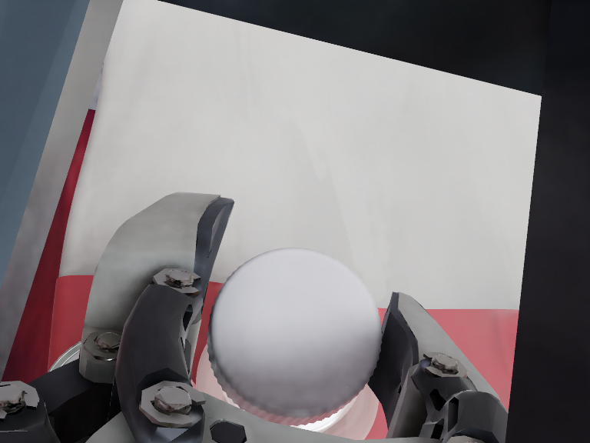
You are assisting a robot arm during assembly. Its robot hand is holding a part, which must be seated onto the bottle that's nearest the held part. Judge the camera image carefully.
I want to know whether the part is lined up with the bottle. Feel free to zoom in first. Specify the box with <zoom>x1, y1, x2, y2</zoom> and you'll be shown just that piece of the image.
<zoom>190, 193, 440, 443</zoom>
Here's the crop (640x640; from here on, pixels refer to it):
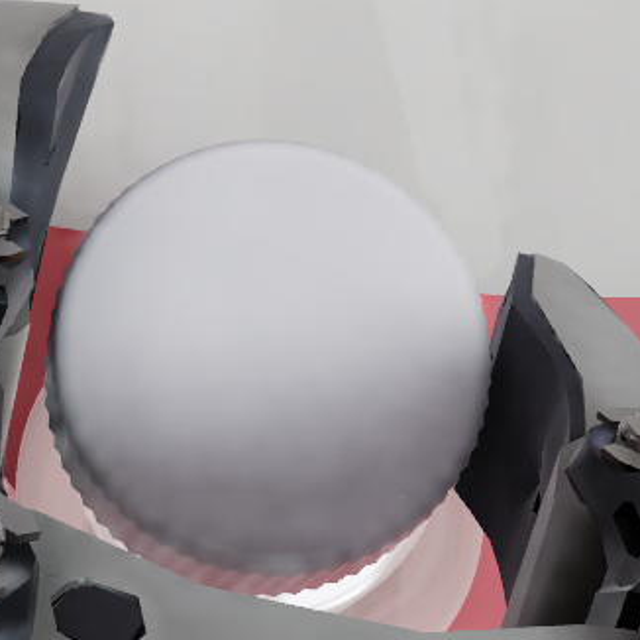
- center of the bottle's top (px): (259, 423)
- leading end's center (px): (257, 376)
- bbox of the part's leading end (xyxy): [44, 175, 466, 597]
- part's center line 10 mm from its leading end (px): (271, 351)
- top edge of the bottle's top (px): (260, 244)
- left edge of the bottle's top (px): (75, 422)
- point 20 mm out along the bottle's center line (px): (264, 389)
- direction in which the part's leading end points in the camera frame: [-0.13, 0.39, 0.91]
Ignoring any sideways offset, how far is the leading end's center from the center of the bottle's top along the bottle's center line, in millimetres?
Hard to tell from nearly end-on: roughly 20 to 40 mm. A look from the side would settle it.
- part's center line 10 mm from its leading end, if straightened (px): (260, 354)
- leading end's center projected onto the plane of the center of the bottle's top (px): (252, 422)
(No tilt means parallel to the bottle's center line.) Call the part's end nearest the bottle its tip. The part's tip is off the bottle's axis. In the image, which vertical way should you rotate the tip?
Up
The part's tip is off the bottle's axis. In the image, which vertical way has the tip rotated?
Down
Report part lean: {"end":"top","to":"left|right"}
{"end":"top","to":"right"}
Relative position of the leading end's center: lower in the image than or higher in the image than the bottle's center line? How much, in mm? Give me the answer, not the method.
higher, 0.1 mm
